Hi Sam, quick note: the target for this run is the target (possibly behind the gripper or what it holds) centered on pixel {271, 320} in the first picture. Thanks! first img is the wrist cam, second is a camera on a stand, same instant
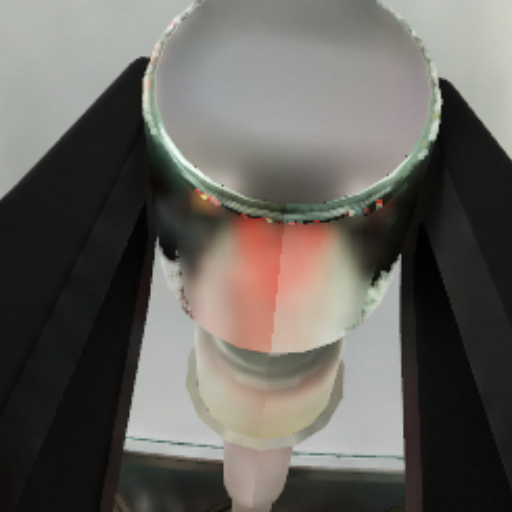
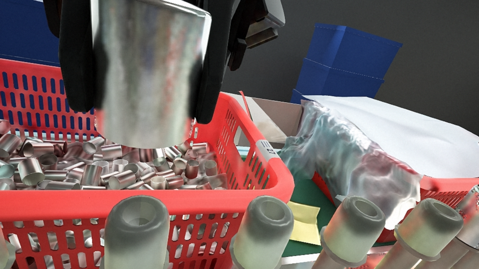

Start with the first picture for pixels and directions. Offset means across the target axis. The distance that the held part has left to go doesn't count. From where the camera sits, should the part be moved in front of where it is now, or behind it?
behind
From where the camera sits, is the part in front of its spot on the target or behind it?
in front
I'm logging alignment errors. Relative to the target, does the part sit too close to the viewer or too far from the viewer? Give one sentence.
It sits too close to the viewer.
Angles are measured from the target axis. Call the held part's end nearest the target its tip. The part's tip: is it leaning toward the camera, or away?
toward
